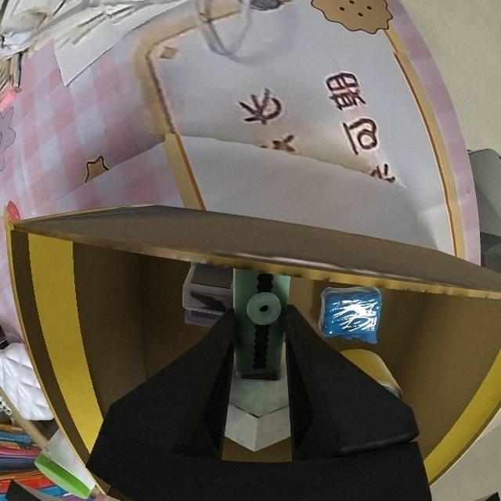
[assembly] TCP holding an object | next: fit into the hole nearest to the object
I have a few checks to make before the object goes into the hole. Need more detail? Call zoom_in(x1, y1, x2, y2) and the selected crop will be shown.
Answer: zoom_in(170, 240, 340, 410)
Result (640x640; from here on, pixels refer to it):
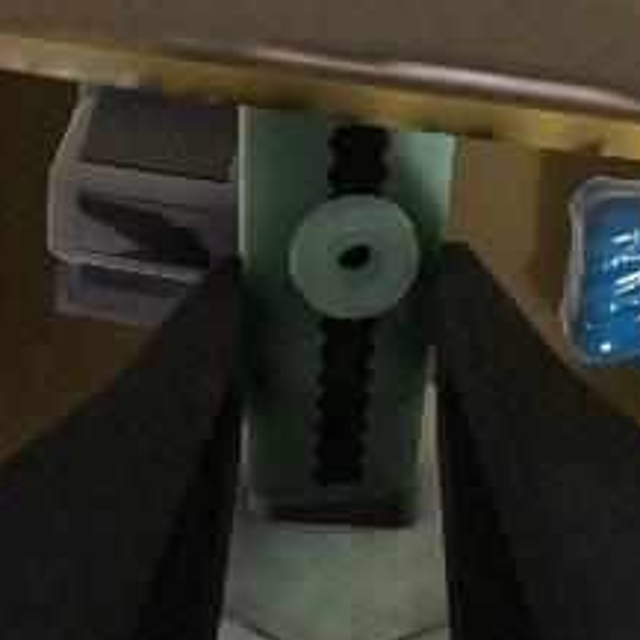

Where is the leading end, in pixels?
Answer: (325, 480)

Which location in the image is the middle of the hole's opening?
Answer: (337, 493)

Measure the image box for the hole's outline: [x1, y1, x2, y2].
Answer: [248, 458, 425, 530]

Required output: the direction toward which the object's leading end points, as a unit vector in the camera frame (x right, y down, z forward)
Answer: [-0.04, 0.98, 0.22]

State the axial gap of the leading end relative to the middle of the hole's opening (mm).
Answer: 2.0

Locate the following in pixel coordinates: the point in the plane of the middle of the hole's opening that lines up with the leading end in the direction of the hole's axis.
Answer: (325, 491)

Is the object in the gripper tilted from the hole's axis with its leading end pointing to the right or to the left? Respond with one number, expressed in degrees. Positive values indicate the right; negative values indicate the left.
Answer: 0

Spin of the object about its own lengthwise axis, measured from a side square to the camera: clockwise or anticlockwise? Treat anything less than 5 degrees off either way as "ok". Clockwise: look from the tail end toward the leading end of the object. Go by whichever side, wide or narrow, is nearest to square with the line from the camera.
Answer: Anticlockwise

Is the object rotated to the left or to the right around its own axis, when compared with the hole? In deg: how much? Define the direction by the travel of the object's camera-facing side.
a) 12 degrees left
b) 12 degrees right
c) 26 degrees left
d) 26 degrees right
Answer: b

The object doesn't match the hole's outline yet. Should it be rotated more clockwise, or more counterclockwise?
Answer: It should be rotated more clockwise.

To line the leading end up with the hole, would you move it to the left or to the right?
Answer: Right

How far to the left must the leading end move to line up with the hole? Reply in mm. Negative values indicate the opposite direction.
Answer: -1.7
